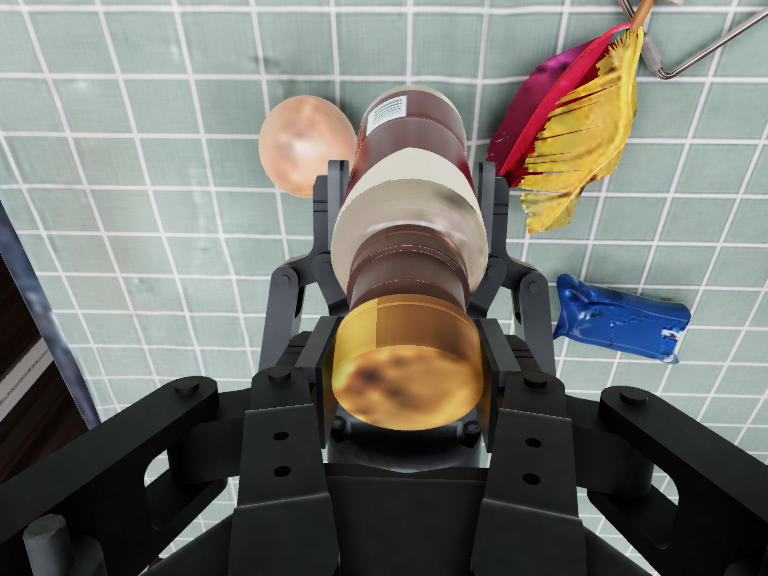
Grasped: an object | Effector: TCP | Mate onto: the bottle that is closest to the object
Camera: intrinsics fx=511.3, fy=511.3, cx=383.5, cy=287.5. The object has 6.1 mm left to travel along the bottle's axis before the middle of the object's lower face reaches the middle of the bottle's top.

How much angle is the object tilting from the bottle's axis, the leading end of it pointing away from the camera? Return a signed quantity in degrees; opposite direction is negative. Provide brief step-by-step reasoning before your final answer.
If it were straight, the object would be seen about 41° from end-on
It's seen about 50° from end-on
Its rear end leans 50 - 41 = 9° away from the camera, so its leading end points towards the camera
Answer: -9
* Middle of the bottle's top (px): [407, 328]
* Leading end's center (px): [407, 343]
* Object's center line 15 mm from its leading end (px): [407, 388]
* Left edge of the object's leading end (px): [336, 342]
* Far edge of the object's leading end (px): [407, 385]
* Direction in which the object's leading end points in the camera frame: [0.04, -0.70, 0.71]
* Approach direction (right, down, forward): [0.04, -0.57, 0.82]
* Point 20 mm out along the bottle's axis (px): [406, 378]
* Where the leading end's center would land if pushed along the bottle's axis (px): [407, 329]
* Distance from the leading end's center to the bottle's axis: 0.4 mm
